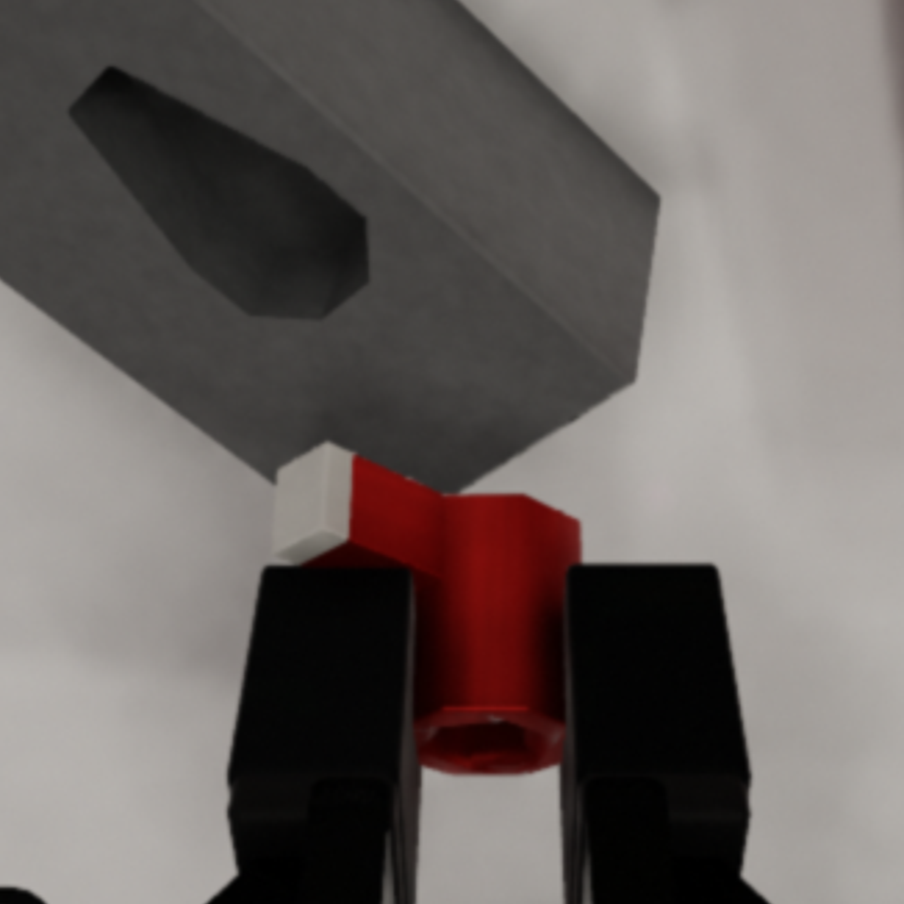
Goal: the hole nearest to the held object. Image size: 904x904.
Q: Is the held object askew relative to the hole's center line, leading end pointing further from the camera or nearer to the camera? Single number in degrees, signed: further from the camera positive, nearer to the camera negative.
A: -13
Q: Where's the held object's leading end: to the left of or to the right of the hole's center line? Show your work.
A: Leading end at (433, 511), hole at (221, 199)
Gap along the axis ≈ 19.2 mm
Pushed straight in, it lands at (480, 321)
Its miss has a component of 284.8 px to the right
Scale that way ≈ 14.25 px/mm
Offset = 284.8 / 14.25 = 20.0 mm
Answer: Right
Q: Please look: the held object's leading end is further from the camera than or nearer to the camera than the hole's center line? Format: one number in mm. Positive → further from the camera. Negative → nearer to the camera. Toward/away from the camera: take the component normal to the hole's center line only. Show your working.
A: Leading end at (433, 511), hole at (221, 199)
Gap along the axis ≈ 19.2 mm
Pushed straight in, it lands at (480, 321)
Its miss has a component of 25.8 px further from the camera
Scale that way ≈ 11.06 px/mm
Offset = 25.8 / 11.06 = 2.3 mm
Answer: 2.3
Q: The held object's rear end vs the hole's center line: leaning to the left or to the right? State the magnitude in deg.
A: Right, 13°
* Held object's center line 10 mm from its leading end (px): (430, 657)
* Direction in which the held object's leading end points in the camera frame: [0.01, -0.89, 0.46]
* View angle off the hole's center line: 39°
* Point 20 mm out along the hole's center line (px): (133, 389)
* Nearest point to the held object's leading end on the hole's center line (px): (137, 380)
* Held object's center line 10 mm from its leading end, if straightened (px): (403, 631)
